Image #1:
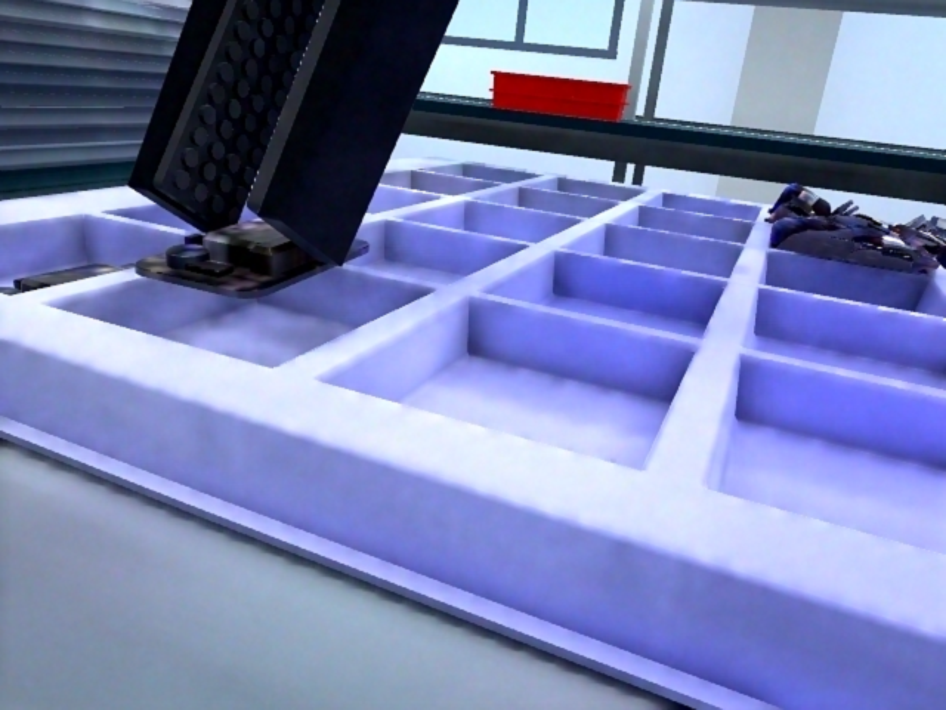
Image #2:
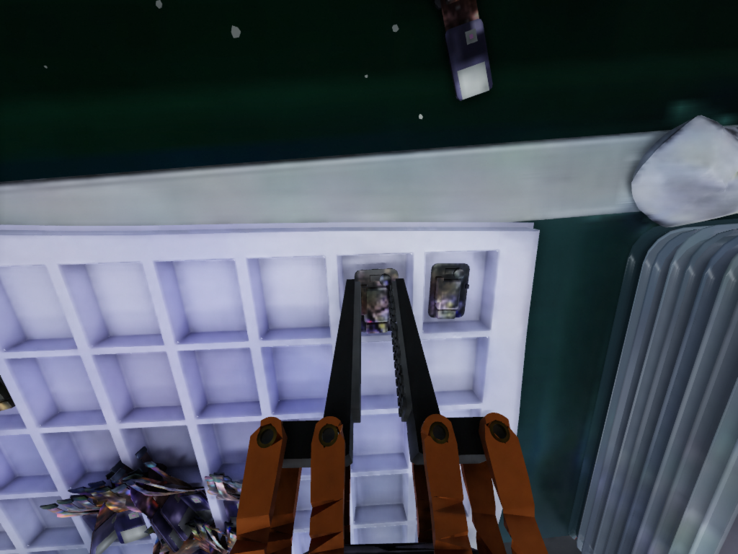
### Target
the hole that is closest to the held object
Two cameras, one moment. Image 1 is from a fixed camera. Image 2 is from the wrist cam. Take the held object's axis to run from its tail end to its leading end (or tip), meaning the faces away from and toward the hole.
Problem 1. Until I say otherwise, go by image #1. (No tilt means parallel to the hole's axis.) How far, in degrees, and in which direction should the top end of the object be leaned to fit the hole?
2.0° to the right
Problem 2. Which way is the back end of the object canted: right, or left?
It's canted left.
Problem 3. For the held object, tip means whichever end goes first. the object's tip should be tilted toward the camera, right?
yes
